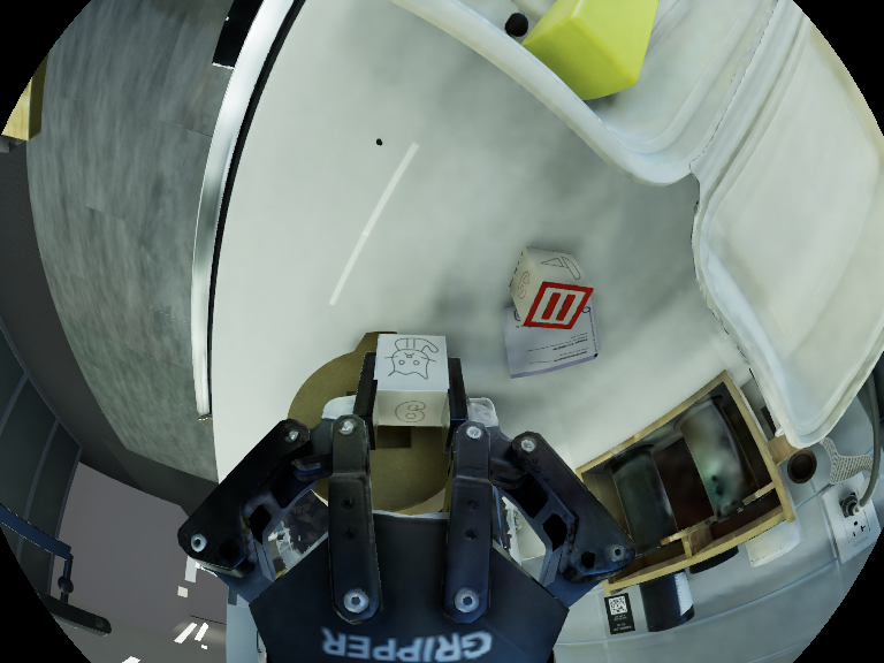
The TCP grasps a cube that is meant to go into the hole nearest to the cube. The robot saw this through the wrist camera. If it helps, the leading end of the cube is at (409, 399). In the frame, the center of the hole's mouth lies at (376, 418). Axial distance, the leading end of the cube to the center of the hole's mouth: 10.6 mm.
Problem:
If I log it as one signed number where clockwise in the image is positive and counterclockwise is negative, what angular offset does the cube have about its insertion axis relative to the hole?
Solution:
2°
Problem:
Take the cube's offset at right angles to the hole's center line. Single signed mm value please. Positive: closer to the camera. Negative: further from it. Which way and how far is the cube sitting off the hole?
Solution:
-1.9
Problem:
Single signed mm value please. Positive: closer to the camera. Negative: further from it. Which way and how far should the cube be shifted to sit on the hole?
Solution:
1.9
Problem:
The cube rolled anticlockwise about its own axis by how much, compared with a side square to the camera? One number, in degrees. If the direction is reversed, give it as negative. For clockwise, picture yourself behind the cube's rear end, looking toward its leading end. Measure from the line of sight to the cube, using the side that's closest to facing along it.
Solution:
2
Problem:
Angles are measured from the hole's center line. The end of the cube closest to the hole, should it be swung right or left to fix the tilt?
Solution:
It should be swung right.
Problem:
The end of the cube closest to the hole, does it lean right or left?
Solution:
It leans left.
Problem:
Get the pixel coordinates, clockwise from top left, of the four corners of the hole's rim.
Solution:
(346, 391), (409, 389), (411, 447), (341, 448)
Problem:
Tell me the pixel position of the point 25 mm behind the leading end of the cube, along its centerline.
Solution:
(411, 367)
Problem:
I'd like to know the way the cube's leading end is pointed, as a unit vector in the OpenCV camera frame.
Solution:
[-0.10, 0.69, 0.72]
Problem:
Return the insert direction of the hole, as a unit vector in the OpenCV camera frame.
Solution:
[-0.04, 0.70, 0.71]
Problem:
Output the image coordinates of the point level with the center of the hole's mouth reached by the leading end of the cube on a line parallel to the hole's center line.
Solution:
(410, 410)
